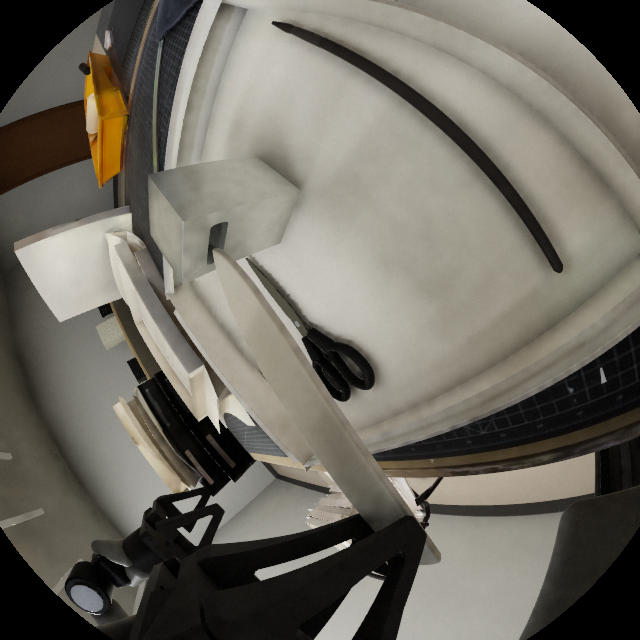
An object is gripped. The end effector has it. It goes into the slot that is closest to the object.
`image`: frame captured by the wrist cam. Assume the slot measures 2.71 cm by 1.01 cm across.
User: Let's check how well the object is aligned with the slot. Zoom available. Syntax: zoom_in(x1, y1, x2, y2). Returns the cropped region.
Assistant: zoom_in(150, 150, 390, 390)
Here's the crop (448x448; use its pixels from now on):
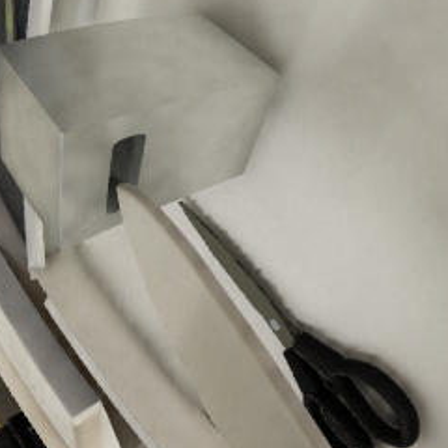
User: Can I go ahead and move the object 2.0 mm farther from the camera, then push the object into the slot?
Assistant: No. Tilt the object's rear end 10° right, pivoting on its leading end. Roll it 15° counterclockwise, as seen from its rear end. Then make that move, and push it straight in.
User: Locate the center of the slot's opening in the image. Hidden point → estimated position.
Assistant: (124, 175)
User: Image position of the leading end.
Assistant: (122, 183)
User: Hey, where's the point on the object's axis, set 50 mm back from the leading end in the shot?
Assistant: (211, 344)
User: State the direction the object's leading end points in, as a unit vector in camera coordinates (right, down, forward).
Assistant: [-0.54, -0.81, 0.21]
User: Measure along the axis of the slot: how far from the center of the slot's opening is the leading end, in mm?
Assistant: 3.1 mm
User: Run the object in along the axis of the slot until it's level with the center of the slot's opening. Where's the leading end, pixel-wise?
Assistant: (116, 176)
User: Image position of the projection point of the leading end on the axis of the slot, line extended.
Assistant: (130, 182)
